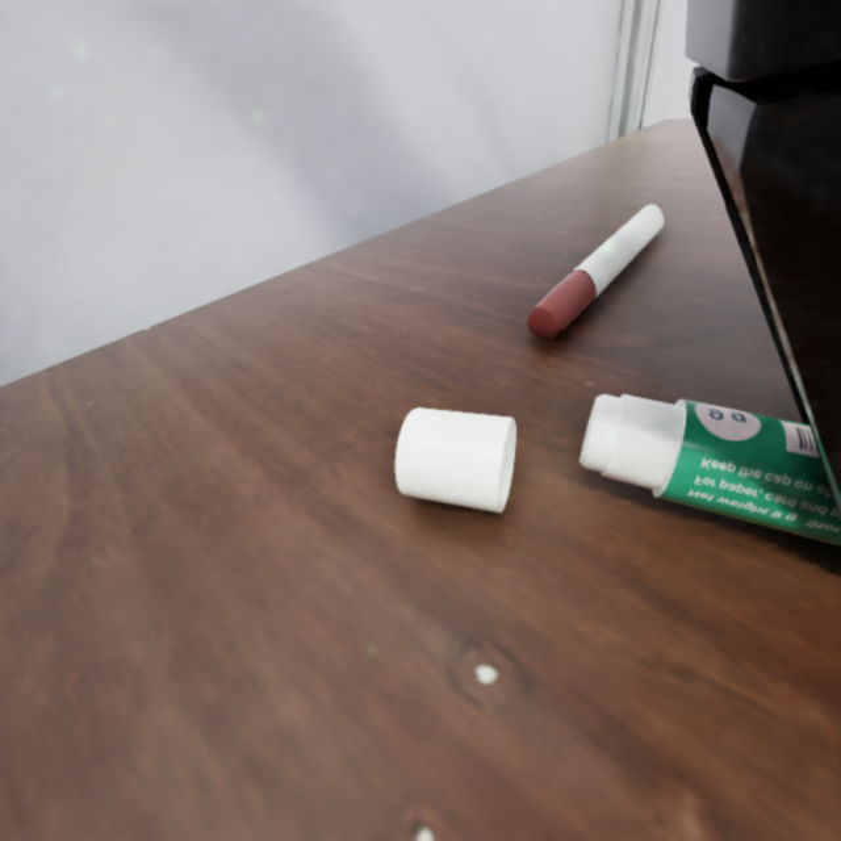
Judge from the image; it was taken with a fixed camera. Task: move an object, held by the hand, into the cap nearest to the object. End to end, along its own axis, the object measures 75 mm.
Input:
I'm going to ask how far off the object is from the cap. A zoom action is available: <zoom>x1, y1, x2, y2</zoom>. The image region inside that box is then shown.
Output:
<zoom>411, 180, 841, 610</zoom>
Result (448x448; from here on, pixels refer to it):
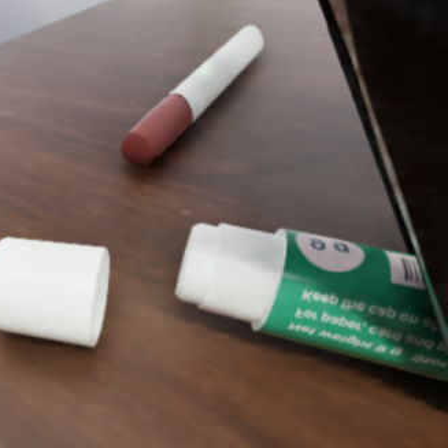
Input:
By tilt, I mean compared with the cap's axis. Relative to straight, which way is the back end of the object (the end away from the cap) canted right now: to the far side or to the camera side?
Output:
Far side
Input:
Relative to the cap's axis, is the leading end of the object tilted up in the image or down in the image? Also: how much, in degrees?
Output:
Up, 7.0°
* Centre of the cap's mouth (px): (101, 297)
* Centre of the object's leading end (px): (184, 260)
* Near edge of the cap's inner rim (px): (95, 298)
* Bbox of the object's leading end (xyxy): [174, 222, 194, 298]
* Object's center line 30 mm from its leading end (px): (364, 302)
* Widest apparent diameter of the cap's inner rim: 86 px
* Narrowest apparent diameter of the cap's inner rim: 10 px
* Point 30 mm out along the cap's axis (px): (271, 321)
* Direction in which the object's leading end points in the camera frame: [-0.93, -0.24, 0.29]
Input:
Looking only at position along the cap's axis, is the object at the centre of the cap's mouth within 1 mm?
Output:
No
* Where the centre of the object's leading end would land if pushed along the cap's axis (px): (107, 251)
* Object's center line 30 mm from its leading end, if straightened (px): (370, 281)
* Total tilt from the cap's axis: 7.2°
